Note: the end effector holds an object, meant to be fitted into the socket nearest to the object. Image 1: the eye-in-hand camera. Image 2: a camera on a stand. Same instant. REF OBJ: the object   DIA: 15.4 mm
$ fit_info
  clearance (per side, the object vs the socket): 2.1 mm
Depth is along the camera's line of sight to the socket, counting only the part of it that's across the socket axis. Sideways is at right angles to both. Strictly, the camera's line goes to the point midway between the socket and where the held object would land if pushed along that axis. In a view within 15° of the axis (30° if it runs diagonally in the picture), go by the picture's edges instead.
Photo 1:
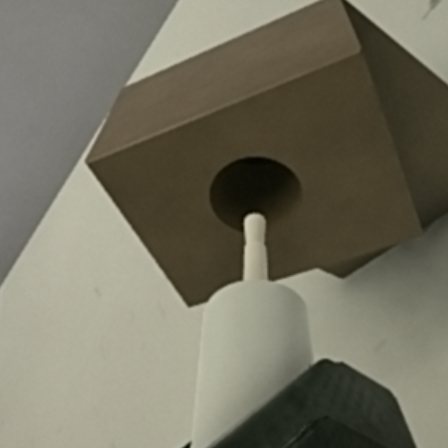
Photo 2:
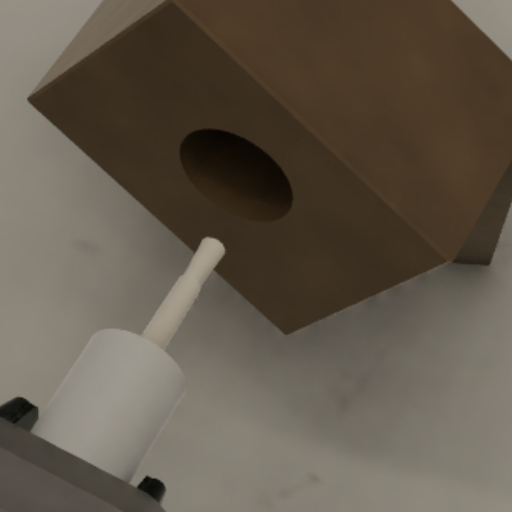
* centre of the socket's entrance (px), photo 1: (255,197)
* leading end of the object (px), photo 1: (254,218)
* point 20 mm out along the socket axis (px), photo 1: (255,259)
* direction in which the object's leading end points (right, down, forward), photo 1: [0.01, -0.57, 0.82]
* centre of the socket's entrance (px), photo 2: (235,175)
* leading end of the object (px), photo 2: (217,241)
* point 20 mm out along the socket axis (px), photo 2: (173,268)
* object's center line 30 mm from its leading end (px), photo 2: (120,392)
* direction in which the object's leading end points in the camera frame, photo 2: [0.40, -0.70, 0.59]
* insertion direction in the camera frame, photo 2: [0.42, -0.69, 0.59]
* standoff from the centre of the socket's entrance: 14 mm
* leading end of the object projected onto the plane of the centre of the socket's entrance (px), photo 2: (261,175)
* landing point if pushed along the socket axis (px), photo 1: (255,176)
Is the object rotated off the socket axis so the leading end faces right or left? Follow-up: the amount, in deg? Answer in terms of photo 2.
left, 1 deg
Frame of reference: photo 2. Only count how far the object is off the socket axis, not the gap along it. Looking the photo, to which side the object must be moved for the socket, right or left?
Left
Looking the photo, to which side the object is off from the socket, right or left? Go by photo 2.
Right
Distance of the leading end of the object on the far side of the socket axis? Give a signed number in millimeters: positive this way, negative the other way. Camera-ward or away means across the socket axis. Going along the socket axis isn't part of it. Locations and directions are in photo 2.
-4
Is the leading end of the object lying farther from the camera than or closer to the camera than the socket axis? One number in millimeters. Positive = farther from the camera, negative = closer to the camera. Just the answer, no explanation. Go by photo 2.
-4
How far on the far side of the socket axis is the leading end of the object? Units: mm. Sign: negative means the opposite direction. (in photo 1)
-5
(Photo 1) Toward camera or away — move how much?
5 mm away from the camera.
